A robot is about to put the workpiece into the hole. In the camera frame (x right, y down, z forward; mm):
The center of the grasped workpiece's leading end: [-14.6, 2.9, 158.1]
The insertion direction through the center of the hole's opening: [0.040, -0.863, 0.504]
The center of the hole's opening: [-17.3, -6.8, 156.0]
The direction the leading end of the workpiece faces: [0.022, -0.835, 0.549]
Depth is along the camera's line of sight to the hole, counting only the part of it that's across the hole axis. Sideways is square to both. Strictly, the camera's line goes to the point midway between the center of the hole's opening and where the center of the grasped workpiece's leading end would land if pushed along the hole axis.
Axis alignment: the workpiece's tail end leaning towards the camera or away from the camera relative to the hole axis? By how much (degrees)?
Towards, 3 degrees

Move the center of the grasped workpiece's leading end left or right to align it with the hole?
Left

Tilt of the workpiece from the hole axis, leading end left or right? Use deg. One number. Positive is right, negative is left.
-1

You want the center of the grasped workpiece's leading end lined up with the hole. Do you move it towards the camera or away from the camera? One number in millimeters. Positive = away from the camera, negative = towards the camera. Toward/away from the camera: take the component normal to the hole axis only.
-6.3
